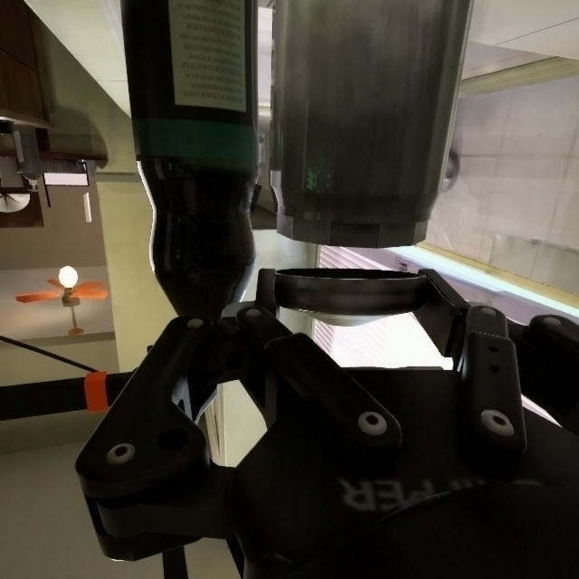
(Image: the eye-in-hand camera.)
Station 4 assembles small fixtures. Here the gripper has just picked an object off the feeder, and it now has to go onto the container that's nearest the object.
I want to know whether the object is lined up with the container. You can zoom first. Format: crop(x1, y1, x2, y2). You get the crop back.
crop(200, 160, 450, 410)
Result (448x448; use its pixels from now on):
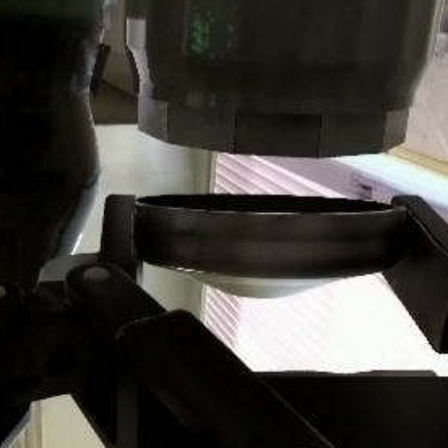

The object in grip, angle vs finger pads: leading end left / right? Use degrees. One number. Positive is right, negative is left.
+0.4

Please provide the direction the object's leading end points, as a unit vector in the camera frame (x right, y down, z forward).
[0.02, -0.99, -0.12]

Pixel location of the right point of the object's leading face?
(405, 205)

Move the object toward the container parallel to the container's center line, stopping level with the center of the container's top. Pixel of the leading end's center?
(268, 130)

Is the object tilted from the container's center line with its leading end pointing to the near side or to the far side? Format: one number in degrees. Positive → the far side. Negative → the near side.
+12.0

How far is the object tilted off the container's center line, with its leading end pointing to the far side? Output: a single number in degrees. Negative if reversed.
+12.0

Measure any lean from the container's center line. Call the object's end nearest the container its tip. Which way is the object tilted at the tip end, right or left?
Left

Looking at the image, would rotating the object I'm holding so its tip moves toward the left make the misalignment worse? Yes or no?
Yes

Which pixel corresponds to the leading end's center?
(262, 201)

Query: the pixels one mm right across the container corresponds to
4.3

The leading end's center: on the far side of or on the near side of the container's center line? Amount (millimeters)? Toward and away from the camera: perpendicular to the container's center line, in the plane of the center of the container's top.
2.5 mm to the far side

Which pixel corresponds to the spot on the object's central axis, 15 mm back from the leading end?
(260, 261)

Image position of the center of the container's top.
(266, 131)
